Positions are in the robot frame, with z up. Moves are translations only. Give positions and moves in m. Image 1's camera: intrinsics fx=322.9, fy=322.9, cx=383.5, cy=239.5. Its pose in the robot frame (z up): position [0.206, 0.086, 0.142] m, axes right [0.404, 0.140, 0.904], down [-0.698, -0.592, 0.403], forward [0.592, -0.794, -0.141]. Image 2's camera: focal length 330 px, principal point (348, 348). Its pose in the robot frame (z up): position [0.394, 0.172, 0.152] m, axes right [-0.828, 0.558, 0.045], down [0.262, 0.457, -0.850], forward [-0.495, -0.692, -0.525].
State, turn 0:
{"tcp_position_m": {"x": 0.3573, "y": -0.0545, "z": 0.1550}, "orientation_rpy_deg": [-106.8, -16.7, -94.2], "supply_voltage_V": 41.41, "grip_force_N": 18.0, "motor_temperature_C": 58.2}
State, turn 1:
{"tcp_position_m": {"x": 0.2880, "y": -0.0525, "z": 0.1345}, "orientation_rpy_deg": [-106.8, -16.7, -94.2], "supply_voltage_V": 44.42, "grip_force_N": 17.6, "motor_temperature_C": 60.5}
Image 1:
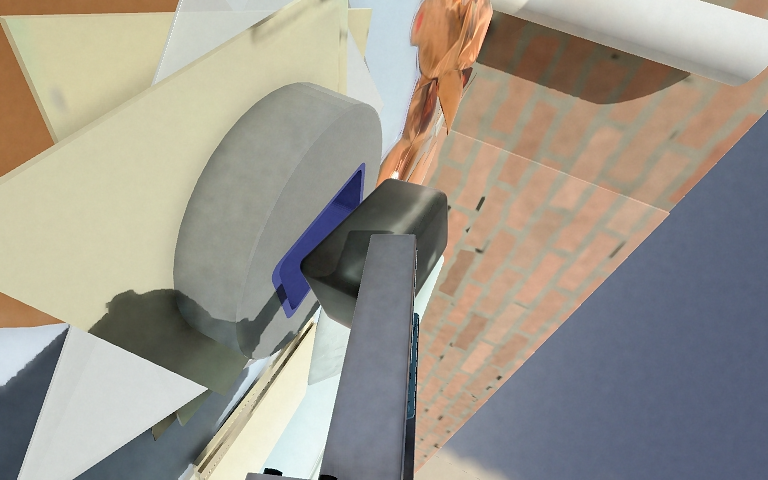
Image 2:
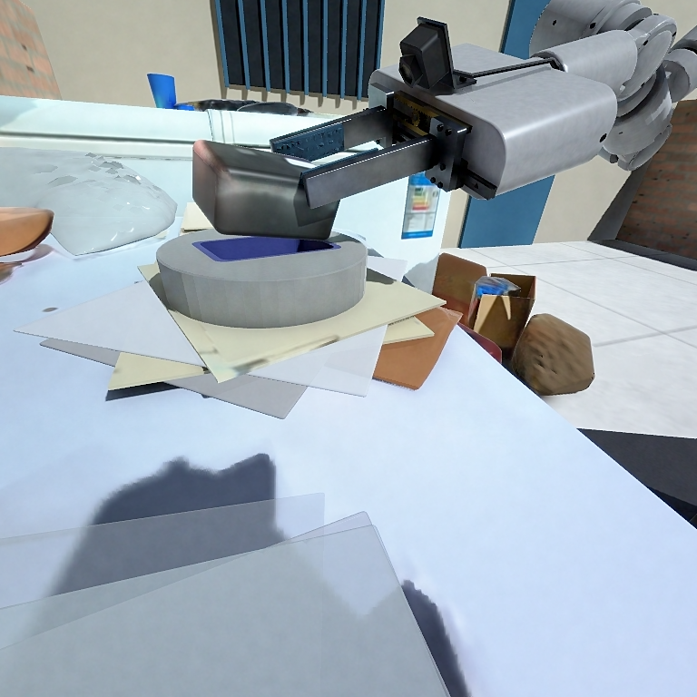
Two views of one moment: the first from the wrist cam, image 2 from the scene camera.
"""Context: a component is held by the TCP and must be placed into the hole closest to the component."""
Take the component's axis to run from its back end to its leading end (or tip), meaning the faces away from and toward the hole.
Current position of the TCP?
{"x": 0.2880, "y": -0.0525, "z": 0.1345}
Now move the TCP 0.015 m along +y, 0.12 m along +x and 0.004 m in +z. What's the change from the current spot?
{"x": 0.1200, "y": 0.0150, "z": 0.0040}
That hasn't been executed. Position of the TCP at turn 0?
{"x": 0.3573, "y": -0.0545, "z": 0.1550}
